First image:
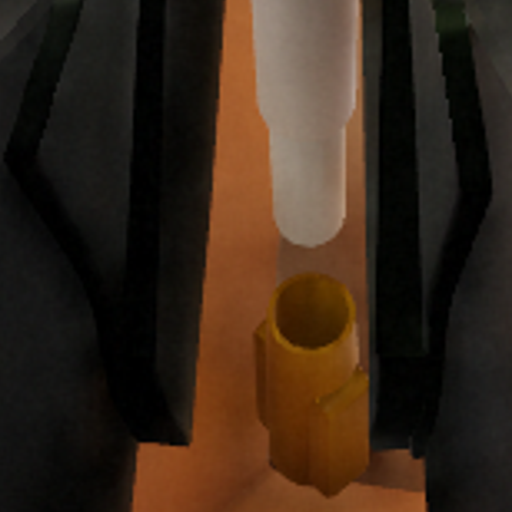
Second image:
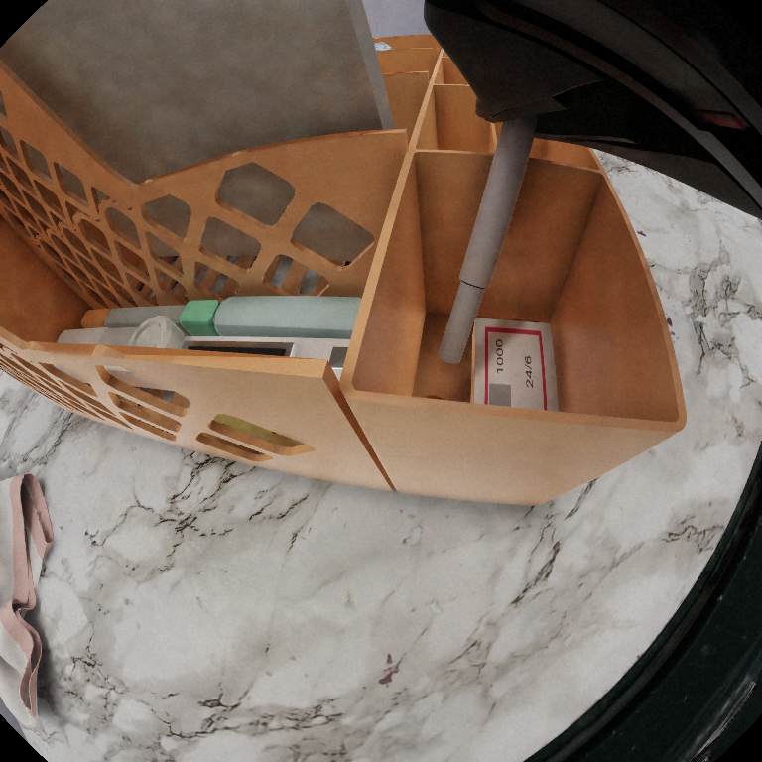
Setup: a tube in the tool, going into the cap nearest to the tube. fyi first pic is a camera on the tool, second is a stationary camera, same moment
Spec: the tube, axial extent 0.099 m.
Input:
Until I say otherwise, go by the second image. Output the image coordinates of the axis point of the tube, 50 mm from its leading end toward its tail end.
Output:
(497, 206)
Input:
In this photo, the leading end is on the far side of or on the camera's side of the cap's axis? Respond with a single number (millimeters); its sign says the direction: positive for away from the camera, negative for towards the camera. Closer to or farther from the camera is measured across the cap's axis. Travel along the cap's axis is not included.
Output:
3
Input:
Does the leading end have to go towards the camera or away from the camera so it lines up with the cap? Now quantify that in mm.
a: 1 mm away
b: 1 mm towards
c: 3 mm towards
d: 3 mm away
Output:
c
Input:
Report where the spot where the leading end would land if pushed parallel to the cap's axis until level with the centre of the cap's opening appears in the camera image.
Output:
(436, 397)
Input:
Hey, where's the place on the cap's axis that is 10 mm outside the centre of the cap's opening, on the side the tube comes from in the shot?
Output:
(447, 373)
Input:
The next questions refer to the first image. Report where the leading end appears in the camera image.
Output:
(309, 211)
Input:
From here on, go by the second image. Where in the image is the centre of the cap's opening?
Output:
(438, 401)
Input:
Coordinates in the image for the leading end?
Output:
(448, 357)
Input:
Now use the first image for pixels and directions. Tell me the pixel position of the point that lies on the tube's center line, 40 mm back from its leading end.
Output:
(305, 23)
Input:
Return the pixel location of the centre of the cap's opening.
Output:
(311, 313)
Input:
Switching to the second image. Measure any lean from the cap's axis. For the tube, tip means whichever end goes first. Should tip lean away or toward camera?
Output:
toward
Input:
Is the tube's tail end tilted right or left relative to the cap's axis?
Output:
right
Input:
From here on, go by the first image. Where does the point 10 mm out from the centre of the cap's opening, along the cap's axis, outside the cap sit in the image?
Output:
(310, 261)
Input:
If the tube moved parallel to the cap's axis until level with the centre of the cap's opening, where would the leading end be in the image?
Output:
(309, 285)
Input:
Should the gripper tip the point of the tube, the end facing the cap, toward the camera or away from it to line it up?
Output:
Toward the camera
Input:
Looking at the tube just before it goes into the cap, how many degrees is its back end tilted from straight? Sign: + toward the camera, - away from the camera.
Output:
+9°
